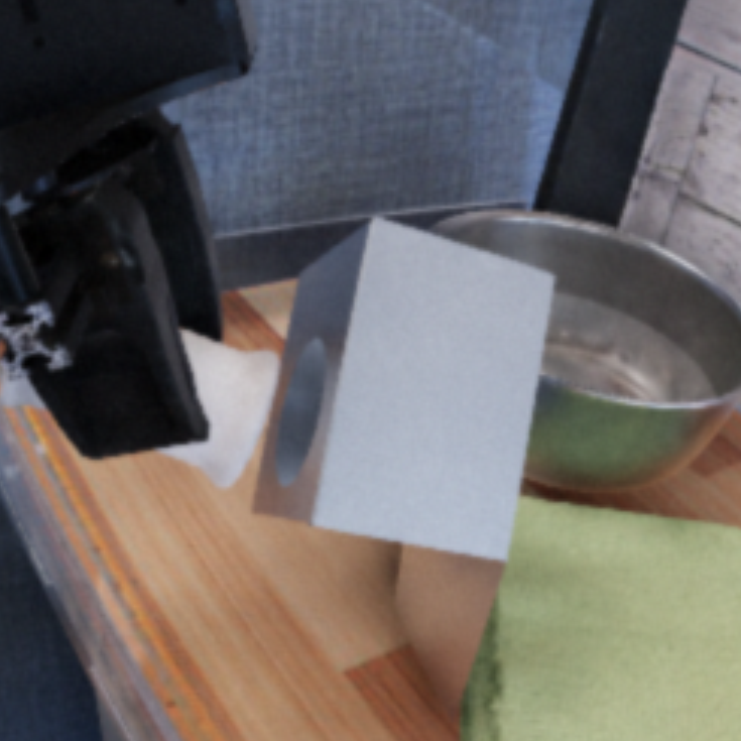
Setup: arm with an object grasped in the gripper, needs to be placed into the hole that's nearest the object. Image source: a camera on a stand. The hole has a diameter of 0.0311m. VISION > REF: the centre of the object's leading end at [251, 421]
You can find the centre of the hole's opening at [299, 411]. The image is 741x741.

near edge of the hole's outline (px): [319, 415]
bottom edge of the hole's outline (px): [282, 485]
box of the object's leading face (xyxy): [224, 354, 281, 490]
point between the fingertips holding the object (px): [159, 394]
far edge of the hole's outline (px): [282, 408]
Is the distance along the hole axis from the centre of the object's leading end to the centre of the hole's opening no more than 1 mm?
no
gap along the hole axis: 8.1 mm
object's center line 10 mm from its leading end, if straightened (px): [205, 411]
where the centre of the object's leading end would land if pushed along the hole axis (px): [288, 429]
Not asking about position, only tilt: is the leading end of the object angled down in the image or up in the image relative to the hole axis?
down
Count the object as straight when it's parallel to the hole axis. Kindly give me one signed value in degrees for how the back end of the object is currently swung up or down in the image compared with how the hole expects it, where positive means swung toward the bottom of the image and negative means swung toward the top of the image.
-8°
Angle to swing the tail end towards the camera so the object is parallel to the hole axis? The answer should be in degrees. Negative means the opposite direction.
+1
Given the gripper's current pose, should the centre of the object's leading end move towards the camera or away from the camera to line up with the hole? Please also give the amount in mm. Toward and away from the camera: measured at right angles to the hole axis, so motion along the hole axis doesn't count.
Hard to tell from this view: somewhere between 15.0 mm towards and 4.0 mm towards. A closer look or another angle would help.
